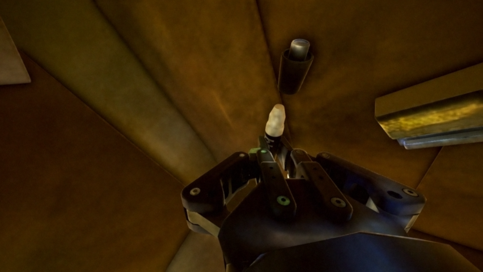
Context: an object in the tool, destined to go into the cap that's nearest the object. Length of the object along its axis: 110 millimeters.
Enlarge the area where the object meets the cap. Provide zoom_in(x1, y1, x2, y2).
zoom_in(240, 60, 340, 160)
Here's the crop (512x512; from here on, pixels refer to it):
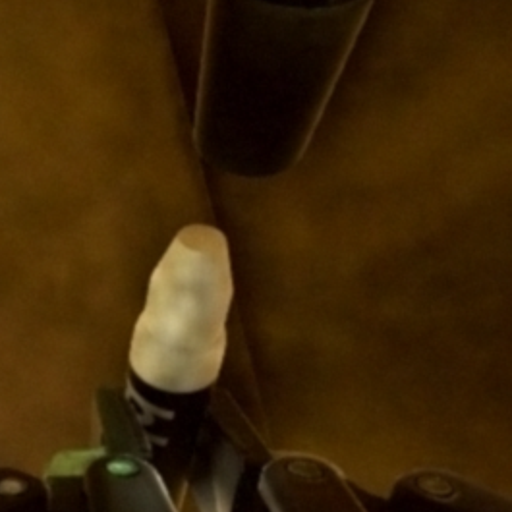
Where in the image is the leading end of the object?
(201, 238)
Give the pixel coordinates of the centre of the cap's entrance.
(247, 143)
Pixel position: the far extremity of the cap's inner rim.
(254, 114)
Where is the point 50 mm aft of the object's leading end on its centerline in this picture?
(157, 431)
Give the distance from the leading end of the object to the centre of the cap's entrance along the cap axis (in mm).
21.4 mm
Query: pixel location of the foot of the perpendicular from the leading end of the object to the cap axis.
(216, 254)
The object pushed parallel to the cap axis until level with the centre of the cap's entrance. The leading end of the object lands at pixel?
(229, 126)
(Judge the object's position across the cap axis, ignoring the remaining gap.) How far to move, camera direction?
3.2 mm toward the camera.
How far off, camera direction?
3.2 mm too far from the camera.
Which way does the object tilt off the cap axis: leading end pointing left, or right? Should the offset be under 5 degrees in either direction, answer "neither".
neither
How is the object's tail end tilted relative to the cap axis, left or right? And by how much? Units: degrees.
right, 1 degree
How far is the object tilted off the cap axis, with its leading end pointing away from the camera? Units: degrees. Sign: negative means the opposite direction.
6
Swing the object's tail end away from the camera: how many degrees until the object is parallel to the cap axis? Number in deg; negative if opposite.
6
